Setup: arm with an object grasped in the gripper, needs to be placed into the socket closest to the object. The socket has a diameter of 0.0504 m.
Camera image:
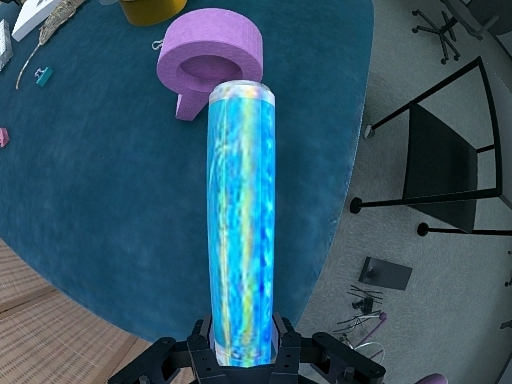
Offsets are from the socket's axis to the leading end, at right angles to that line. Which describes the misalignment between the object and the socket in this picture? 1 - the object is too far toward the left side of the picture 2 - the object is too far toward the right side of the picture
2

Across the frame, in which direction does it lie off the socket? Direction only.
right

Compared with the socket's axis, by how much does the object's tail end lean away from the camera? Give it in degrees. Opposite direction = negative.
+7

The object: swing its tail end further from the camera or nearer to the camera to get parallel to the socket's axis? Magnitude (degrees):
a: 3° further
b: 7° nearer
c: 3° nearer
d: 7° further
b
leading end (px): [242, 92]
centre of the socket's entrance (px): [209, 75]
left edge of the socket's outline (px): [176, 76]
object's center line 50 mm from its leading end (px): [241, 160]
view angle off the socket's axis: 55°
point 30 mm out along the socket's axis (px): [205, 110]
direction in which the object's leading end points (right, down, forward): [0.00, -1.00, -0.03]

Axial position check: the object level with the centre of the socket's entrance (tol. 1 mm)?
no
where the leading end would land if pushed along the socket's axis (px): [242, 75]
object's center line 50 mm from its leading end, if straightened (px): [240, 159]
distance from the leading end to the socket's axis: 24.8 mm
